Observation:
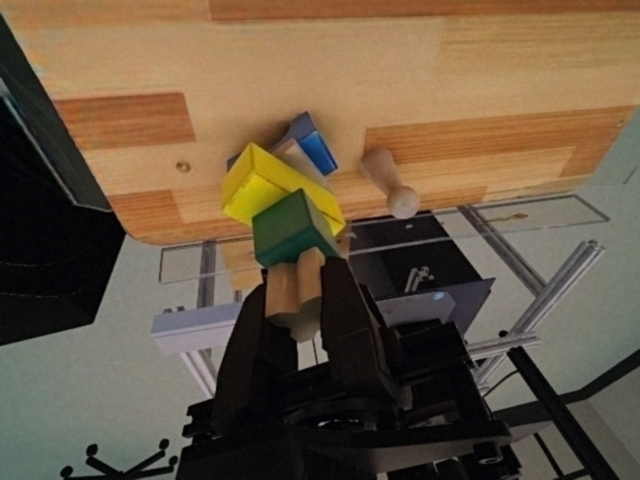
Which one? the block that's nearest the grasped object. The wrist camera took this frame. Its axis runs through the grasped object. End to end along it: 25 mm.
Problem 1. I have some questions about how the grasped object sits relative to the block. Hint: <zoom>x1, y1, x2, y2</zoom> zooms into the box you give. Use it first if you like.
<zoom>230, 190, 390, 350</zoom>
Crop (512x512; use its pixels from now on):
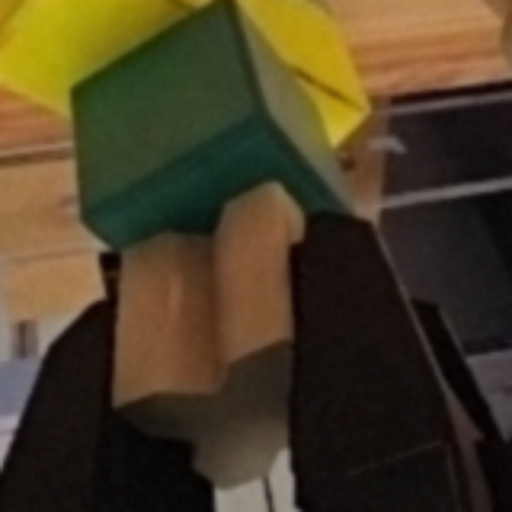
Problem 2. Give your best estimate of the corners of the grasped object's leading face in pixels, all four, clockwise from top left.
(118, 250), (274, 177), (364, 279), (219, 340)
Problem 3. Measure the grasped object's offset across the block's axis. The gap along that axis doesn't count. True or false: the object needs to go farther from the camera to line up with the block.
False
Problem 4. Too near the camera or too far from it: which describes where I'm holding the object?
Too far from it.
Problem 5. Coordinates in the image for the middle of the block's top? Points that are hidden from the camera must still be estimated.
(228, 229)
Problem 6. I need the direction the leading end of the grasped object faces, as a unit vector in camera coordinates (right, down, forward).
[-0.06, -0.69, 0.72]
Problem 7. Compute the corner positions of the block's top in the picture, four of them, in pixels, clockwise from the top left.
(75, 225), (267, 114), (366, 234), (195, 325)
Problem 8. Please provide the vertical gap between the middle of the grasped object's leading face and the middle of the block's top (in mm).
3.3 mm
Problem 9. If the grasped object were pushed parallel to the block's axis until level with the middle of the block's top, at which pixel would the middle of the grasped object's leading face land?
(240, 247)
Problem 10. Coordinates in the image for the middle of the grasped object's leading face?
(244, 265)
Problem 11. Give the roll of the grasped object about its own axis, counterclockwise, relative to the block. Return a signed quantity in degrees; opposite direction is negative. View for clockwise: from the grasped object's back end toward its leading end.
1
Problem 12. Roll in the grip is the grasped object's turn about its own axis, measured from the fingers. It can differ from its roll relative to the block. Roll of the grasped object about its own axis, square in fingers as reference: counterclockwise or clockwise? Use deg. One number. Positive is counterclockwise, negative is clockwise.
0
